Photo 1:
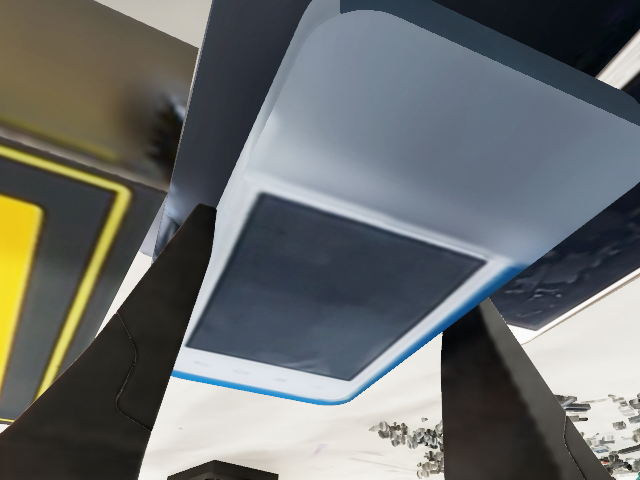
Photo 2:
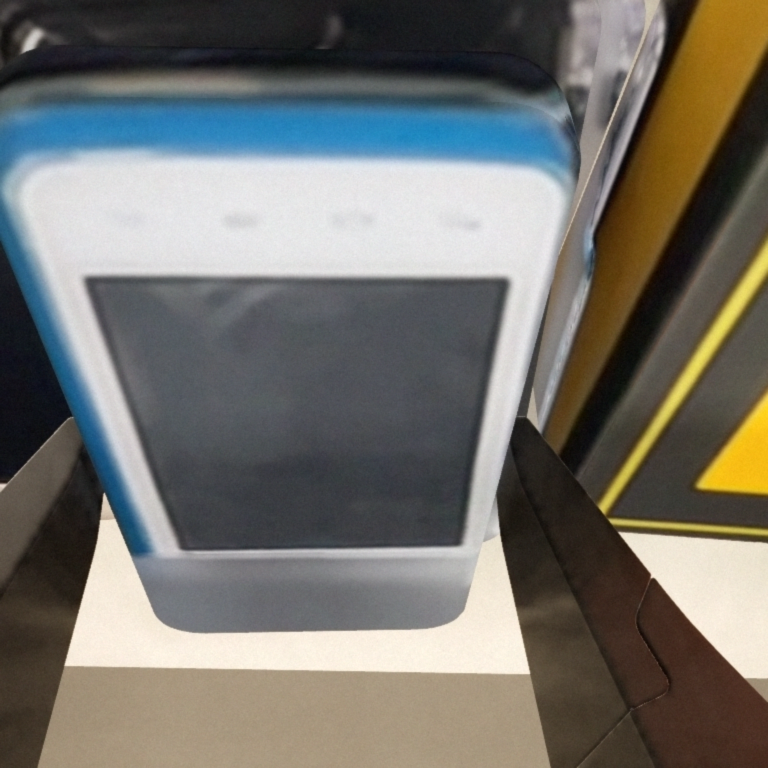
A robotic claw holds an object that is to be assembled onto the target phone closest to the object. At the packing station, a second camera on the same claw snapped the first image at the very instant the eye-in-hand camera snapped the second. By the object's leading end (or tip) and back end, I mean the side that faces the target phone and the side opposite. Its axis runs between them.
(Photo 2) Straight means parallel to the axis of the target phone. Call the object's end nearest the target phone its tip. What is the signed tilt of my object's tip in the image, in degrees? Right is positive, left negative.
-2°

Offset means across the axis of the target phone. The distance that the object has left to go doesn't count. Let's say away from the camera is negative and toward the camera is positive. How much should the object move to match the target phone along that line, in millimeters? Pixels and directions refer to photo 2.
-9.1 mm

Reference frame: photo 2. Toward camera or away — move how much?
9.1 mm away from the camera.

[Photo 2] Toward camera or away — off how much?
9.1 mm toward the camera.

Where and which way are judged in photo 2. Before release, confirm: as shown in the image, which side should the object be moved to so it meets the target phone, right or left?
Right

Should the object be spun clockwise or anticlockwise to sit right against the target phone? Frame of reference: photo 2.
anticlockwise

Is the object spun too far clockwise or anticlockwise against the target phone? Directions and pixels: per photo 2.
clockwise

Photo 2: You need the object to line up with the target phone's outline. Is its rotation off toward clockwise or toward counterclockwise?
It's off toward clockwise.
